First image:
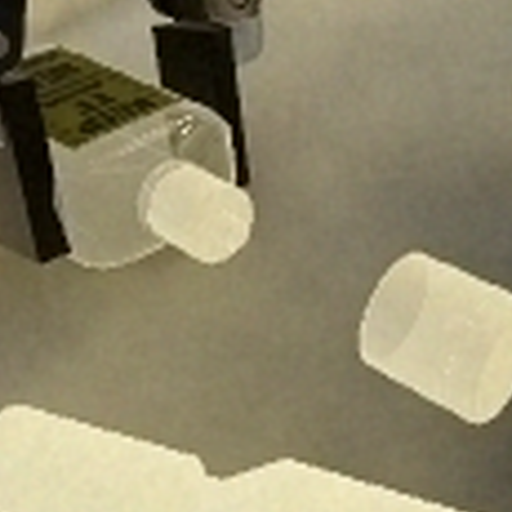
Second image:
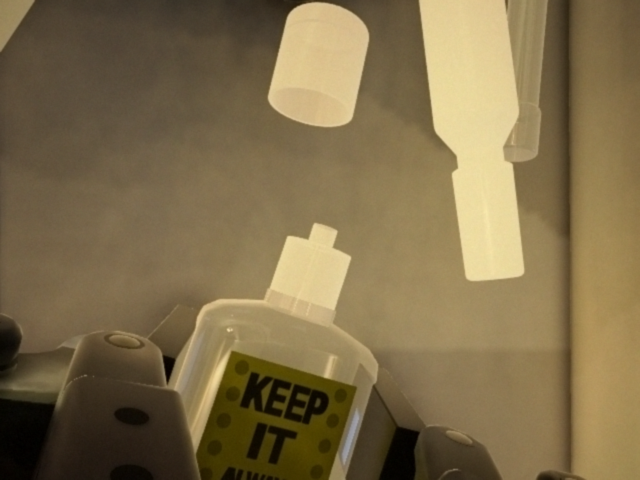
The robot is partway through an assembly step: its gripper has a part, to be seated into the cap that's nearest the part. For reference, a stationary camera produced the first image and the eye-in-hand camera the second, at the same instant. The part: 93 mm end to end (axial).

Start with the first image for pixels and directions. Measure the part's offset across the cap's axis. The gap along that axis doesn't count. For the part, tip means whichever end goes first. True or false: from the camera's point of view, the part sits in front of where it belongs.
True
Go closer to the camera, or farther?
Farther.
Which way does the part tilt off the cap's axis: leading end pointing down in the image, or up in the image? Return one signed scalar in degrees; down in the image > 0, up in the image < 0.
2
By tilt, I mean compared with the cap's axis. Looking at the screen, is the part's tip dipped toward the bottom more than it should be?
Yes
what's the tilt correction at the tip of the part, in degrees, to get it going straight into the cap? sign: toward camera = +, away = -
-6°
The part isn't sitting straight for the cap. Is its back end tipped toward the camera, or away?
Away
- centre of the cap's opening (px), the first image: [396, 309]
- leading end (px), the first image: [237, 234]
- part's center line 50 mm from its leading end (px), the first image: [97, 155]
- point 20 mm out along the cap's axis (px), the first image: [313, 267]
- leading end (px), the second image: [325, 227]
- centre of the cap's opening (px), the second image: [310, 107]
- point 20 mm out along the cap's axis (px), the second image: [293, 180]
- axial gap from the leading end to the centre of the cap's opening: 31.2 mm
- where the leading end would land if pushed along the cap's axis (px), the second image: [351, 107]
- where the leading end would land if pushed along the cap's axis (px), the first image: [368, 301]
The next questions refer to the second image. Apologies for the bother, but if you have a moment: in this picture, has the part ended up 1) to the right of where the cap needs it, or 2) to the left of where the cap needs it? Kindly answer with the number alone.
1
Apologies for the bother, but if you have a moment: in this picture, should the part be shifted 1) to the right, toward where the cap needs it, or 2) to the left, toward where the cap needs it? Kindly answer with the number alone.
2
